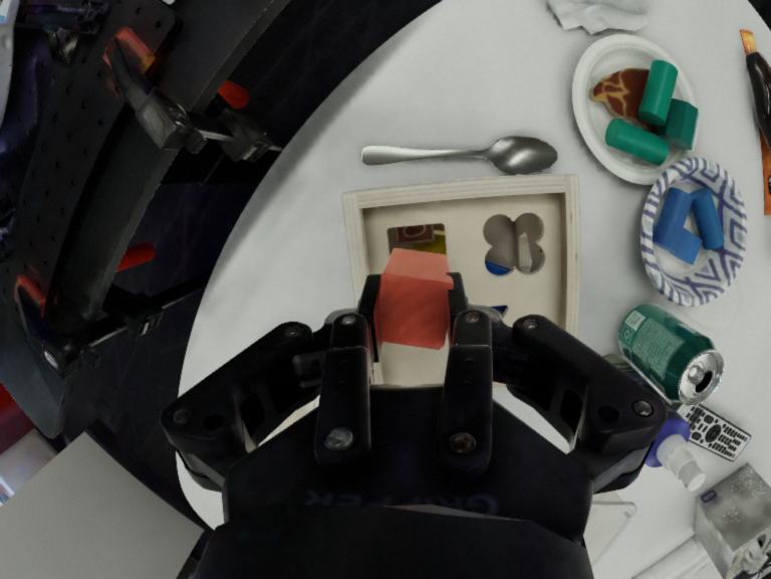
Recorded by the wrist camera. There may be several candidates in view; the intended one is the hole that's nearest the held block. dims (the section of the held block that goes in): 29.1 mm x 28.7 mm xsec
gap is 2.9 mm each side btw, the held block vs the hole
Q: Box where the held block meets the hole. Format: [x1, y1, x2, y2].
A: [340, 170, 490, 320]
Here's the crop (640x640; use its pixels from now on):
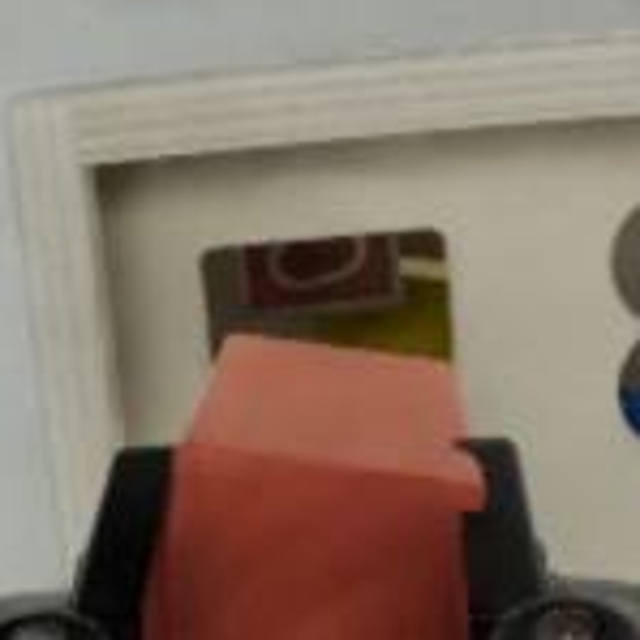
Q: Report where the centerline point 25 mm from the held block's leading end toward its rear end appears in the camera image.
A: (321,509)
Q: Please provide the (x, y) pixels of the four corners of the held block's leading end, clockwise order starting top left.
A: (227,331), (454,359), (422,579), (203,550)
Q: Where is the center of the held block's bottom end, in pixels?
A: (327,456)
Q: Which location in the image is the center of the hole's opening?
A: (332,360)
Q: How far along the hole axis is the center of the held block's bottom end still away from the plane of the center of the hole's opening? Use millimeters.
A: Can't tell exactly from nearly end-on: roughly 7 to 32 mm. A look from the side would settle it.
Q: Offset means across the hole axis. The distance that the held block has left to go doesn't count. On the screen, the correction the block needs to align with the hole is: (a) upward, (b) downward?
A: (a) upward
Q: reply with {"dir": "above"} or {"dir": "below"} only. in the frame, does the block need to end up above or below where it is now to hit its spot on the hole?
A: {"dir": "above"}
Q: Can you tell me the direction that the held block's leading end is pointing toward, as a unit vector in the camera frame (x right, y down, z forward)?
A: [0.10, -0.27, 0.96]
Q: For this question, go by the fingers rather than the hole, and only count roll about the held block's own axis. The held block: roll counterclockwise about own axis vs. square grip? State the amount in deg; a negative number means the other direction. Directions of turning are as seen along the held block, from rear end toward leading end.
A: -9.7
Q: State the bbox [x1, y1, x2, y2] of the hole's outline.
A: [197, 226, 463, 489]
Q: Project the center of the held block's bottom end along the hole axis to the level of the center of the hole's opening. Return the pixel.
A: (326,412)
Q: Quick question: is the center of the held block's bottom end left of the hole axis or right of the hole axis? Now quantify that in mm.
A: 0.6 mm left
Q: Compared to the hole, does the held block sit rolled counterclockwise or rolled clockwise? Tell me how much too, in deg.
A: 12.2° clockwise
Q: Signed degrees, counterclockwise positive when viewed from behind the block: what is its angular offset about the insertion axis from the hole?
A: -12.2
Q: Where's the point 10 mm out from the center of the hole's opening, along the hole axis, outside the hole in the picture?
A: (332,373)
